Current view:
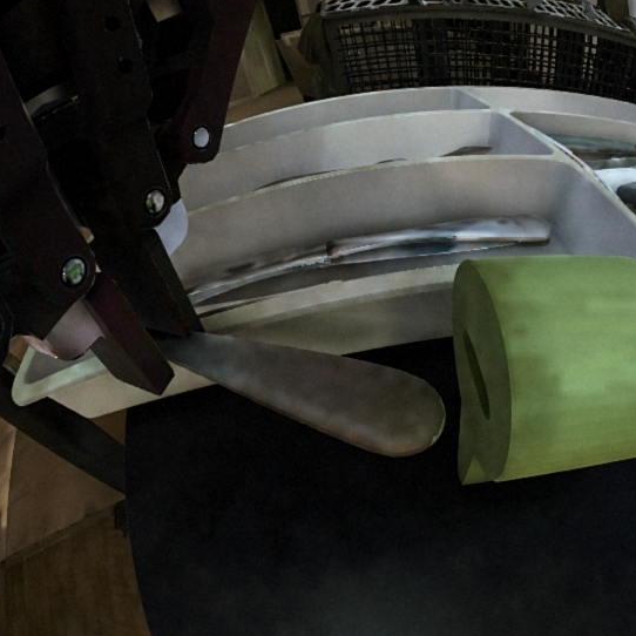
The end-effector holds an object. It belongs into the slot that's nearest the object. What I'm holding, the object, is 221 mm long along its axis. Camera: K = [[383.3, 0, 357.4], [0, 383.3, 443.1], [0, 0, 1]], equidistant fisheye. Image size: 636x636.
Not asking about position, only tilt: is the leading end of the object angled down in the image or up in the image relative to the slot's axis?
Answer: down
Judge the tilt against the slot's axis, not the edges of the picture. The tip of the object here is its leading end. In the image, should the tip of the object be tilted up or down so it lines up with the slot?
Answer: up
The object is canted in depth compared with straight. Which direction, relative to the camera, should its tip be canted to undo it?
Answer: Away from the camera
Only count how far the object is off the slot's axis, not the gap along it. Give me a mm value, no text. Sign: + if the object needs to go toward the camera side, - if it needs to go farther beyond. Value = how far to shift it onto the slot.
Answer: 1.9
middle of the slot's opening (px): (475, 371)
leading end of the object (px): (443, 427)
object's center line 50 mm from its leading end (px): (241, 363)
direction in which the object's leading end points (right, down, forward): [0.93, 0.32, -0.19]
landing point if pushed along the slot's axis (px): (480, 422)
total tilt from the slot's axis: 27°
